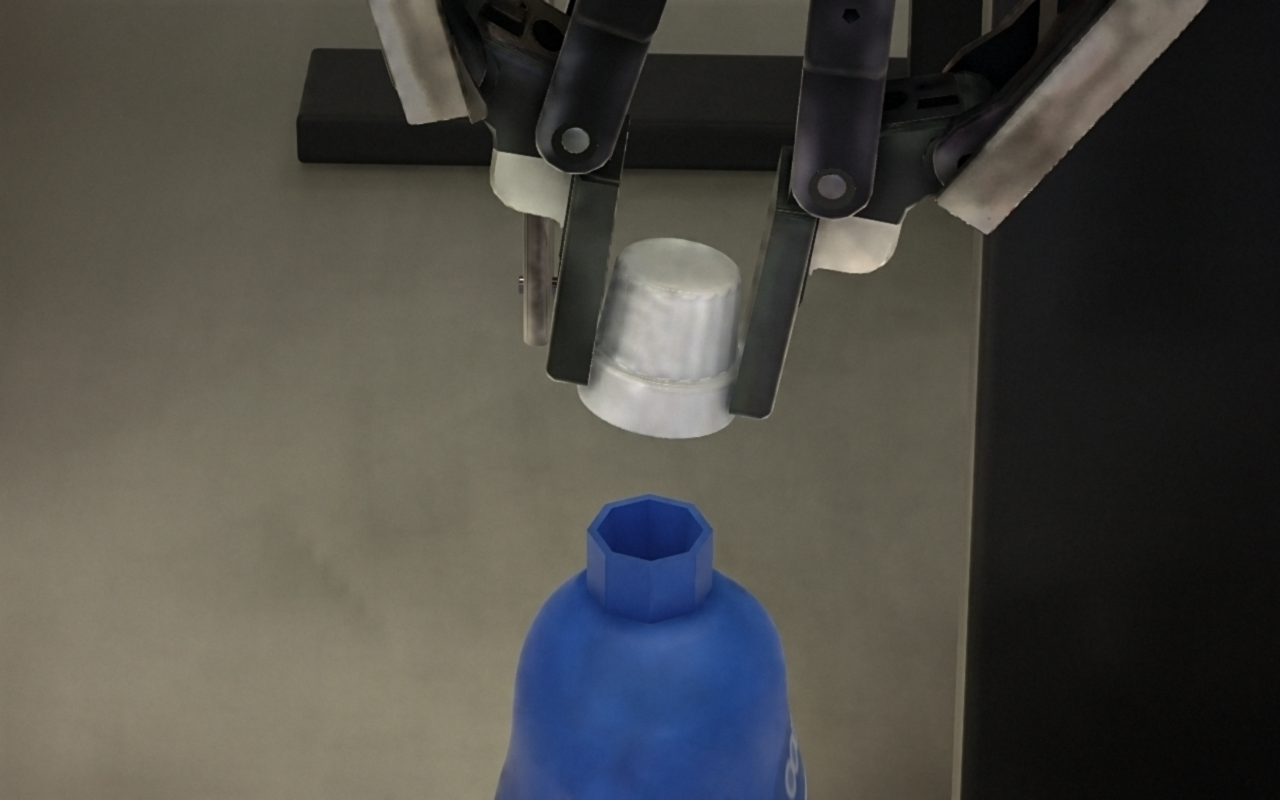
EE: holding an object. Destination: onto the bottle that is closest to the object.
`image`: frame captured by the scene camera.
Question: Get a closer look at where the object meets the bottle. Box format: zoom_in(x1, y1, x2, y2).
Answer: zoom_in(460, 190, 920, 650)
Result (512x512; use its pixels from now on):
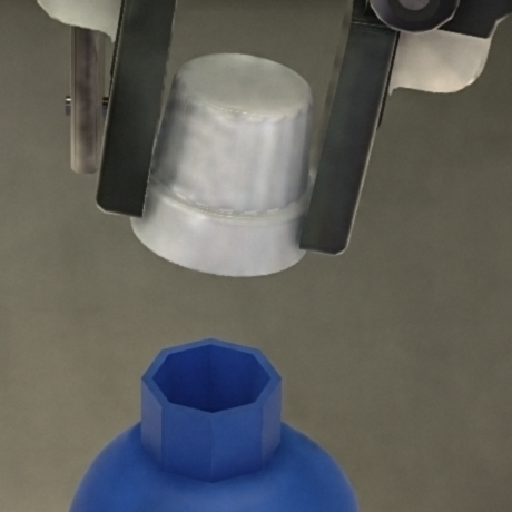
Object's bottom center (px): [218, 233]
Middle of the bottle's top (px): [210, 377]
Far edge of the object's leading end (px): [217, 191]
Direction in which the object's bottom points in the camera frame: [-0.15, 0.87, 0.48]
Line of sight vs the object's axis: 61.6°
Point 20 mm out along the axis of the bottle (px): [211, 258]
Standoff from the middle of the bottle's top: 25.3 mm
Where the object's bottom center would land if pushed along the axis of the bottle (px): [218, 385]

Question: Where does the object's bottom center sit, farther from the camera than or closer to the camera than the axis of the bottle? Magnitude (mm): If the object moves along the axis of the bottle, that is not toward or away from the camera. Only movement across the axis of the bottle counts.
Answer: Closer, 1.9 mm

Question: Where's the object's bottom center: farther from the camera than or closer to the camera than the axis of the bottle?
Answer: Closer

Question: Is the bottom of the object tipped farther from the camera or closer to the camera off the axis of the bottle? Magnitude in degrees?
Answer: Closer, 4.4°

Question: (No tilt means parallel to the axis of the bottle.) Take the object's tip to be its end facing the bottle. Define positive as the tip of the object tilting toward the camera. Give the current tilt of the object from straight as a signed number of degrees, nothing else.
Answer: 4.4

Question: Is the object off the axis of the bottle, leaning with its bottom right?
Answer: No
